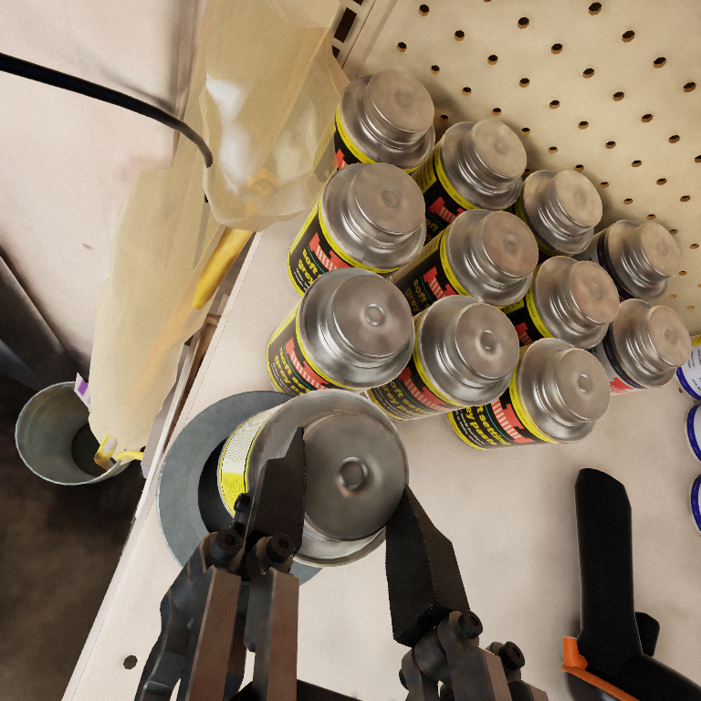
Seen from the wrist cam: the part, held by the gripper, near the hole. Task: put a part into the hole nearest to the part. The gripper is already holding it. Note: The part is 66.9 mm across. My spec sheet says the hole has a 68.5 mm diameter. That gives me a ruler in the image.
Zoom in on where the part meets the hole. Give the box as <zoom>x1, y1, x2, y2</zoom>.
<zoom>100, 320, 440, 660</zoom>
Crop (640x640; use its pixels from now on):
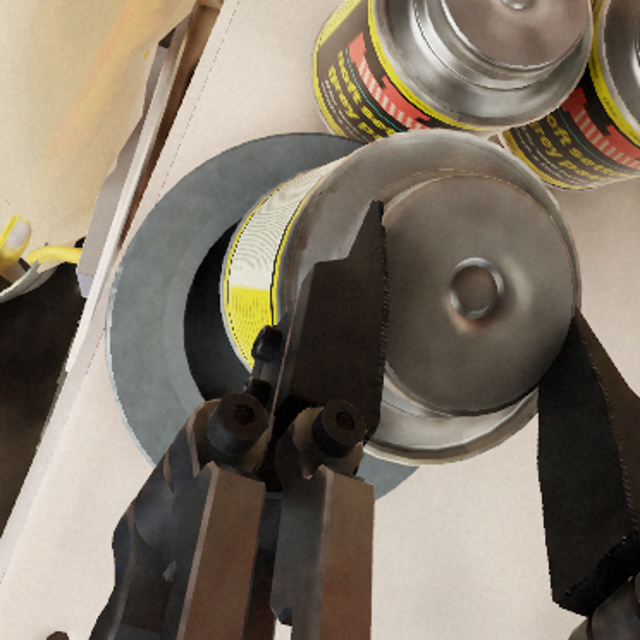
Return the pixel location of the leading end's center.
[339, 282]
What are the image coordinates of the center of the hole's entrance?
[309, 317]
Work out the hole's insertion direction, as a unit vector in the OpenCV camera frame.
[-0.39, 0.25, 0.89]
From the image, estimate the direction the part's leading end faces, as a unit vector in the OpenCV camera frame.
[-0.40, 0.21, 0.89]
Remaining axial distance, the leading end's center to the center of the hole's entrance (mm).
Unclear when looking along the axis: roughly 0 to 11 mm. A look from the side would help.
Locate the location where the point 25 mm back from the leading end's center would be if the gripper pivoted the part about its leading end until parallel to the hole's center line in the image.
[363, 280]
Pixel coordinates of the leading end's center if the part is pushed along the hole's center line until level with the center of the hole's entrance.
[336, 282]
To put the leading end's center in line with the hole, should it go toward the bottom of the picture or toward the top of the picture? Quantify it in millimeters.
down, 9.6 mm
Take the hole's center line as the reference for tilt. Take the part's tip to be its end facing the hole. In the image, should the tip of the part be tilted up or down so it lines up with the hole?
down
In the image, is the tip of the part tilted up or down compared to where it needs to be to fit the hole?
up
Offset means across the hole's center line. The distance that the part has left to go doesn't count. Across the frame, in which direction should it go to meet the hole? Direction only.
left
